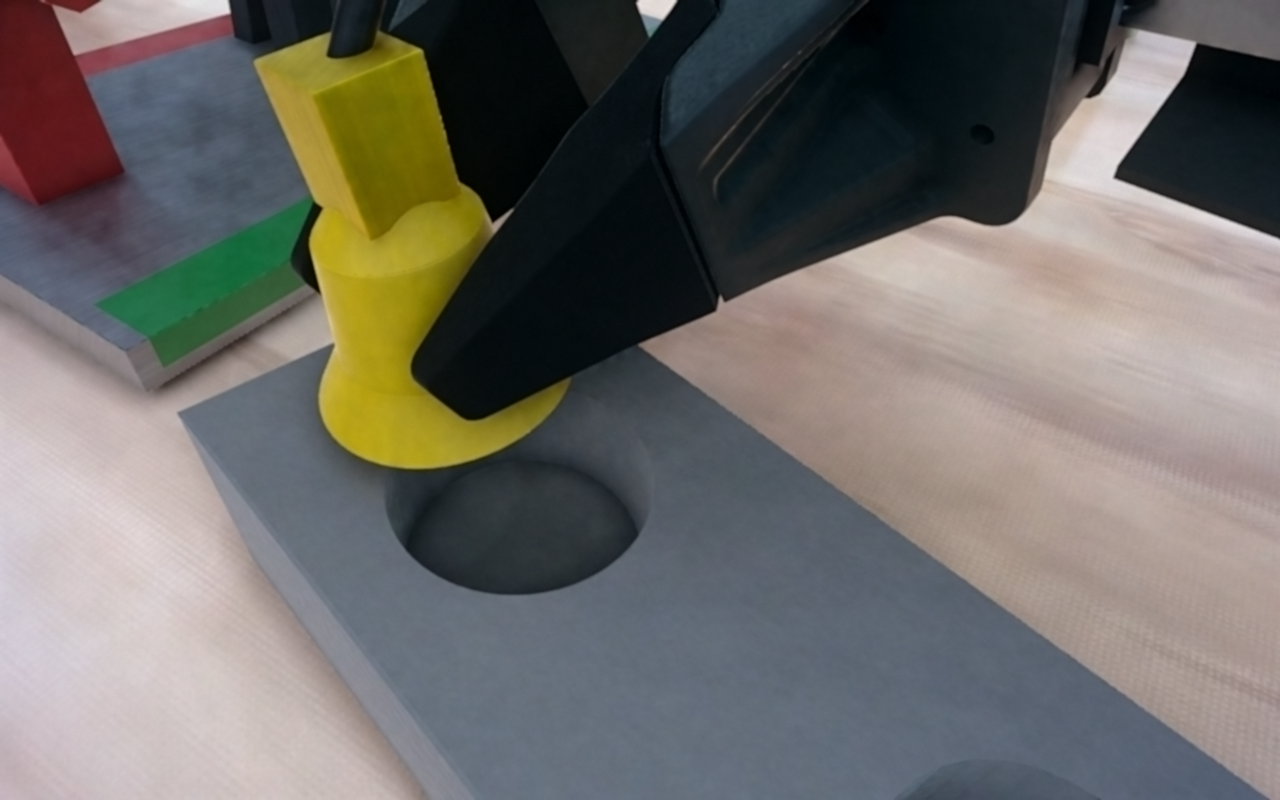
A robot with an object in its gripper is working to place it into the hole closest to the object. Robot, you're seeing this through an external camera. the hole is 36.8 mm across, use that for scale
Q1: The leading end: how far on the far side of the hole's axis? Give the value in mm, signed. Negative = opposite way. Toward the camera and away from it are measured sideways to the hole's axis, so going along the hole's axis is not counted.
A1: +13.6
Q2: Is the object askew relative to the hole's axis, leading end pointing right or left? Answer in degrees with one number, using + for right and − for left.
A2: +9.2
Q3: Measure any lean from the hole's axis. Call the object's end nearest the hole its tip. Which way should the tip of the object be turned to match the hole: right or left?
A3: Left
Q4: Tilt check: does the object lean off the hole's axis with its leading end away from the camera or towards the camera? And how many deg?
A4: 0.6 degrees away
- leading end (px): (449, 367)
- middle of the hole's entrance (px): (522, 476)
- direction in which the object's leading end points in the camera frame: [0.06, 0.67, 0.74]
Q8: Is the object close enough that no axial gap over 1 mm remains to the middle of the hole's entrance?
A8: no
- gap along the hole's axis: 8.9 mm
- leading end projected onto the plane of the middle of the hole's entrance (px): (454, 410)
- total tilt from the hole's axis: 9.2 degrees
